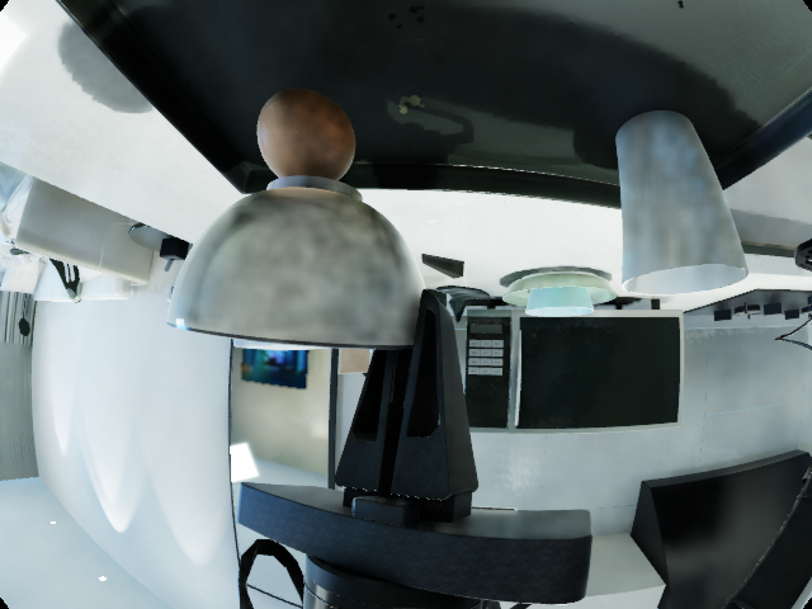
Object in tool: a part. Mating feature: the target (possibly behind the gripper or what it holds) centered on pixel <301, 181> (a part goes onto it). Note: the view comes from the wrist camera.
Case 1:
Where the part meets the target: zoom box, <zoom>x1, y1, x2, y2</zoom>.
<zoom>200, 120, 410, 330</zoom>
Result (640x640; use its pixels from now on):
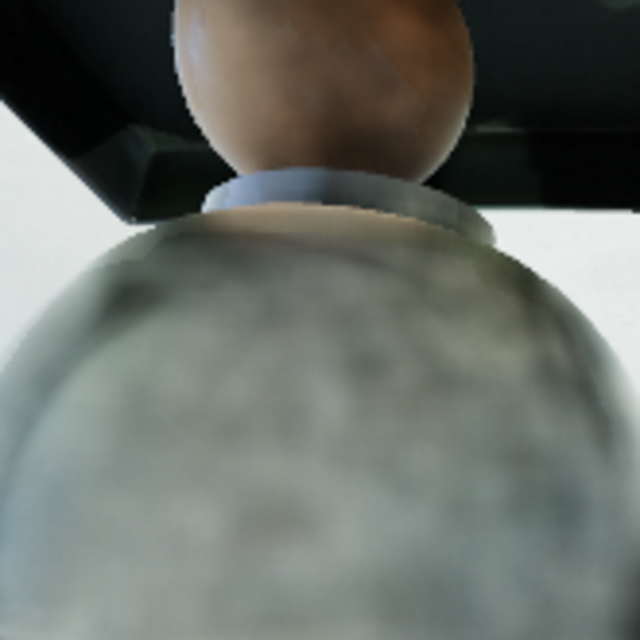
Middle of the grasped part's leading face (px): [349, 227]
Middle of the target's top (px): [309, 184]
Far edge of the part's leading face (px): [339, 270]
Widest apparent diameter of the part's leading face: 296 px
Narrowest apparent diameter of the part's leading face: 100 px
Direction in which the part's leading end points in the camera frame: [0.08, -1.00, 0.05]
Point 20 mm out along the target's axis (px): [289, 309]
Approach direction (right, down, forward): [0.04, -0.99, 0.15]
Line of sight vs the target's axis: 62.4 deg
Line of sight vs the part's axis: 70.5 deg
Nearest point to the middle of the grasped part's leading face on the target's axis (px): [306, 202]
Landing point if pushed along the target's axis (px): [351, 210]

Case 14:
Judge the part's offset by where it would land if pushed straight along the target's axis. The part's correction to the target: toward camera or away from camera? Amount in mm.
Toward camera, 6.5 mm.

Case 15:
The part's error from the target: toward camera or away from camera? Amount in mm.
Away from camera, 6.5 mm.

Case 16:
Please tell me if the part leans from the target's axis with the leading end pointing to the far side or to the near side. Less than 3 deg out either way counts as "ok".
Near side

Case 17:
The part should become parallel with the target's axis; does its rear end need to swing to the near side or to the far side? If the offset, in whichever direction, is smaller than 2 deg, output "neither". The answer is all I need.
Near side
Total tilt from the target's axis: 6.1 deg
